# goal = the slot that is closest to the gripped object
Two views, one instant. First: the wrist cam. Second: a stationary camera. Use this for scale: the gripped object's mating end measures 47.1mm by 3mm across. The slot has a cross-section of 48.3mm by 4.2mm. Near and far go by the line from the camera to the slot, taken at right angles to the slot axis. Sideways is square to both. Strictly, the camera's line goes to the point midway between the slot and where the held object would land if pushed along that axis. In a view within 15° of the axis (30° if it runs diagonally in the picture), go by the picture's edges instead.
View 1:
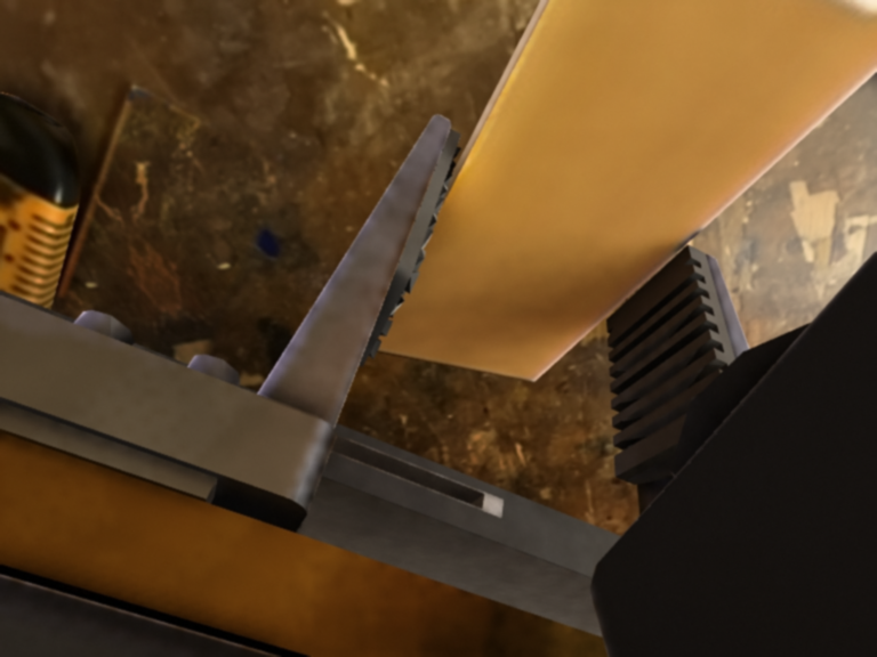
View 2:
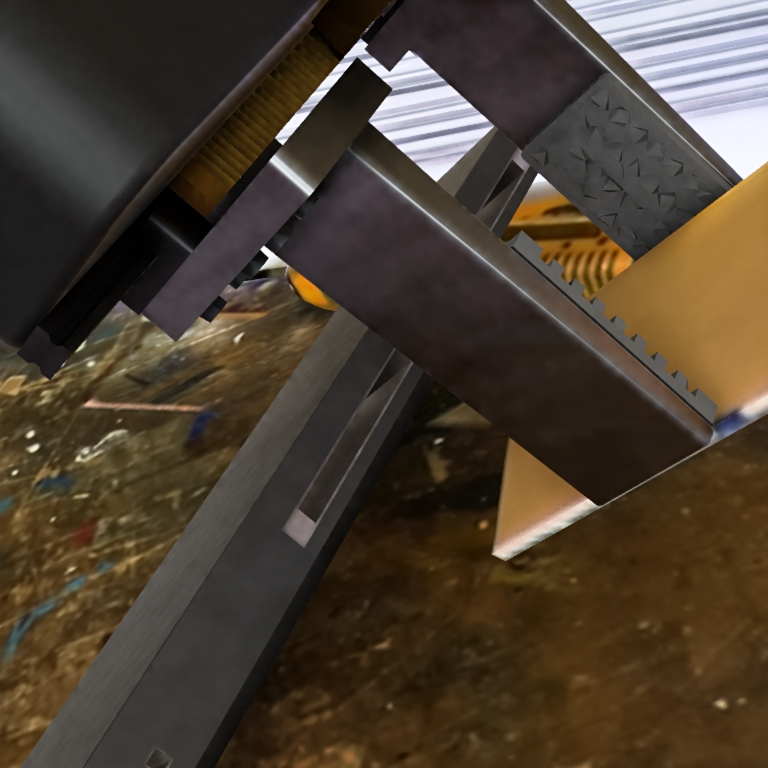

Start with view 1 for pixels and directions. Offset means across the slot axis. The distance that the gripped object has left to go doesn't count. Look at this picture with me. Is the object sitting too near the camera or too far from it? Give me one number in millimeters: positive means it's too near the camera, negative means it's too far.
-19.6 mm
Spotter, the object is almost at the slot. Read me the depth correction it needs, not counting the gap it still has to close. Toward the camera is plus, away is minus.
+19.6 mm
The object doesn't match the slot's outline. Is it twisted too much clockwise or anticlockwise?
anticlockwise
